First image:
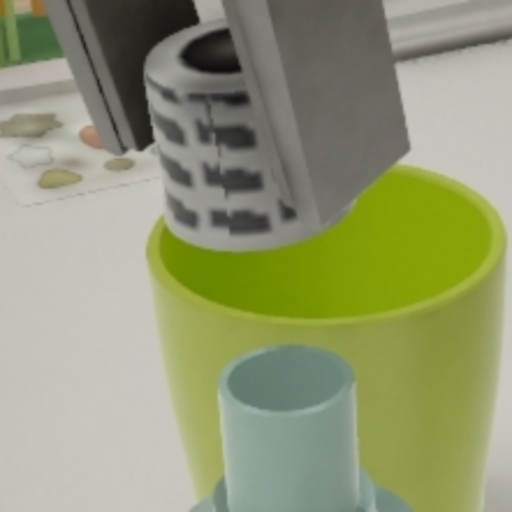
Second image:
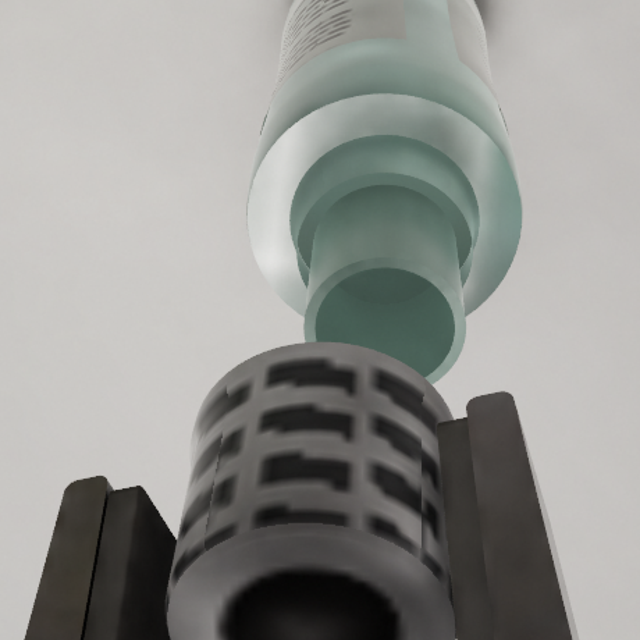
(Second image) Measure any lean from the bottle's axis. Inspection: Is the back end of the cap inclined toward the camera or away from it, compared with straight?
The back end is inclined 5° away from the camera.
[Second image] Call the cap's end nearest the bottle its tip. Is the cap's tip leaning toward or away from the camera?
It's leaning toward the camera.
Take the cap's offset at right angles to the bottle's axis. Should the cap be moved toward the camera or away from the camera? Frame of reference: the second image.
away from the camera
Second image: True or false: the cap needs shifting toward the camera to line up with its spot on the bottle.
False
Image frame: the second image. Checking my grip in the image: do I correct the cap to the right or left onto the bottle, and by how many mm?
Right, 6.2 mm
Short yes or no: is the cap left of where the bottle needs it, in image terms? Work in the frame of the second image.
Yes
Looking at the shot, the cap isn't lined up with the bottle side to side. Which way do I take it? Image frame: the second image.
Right
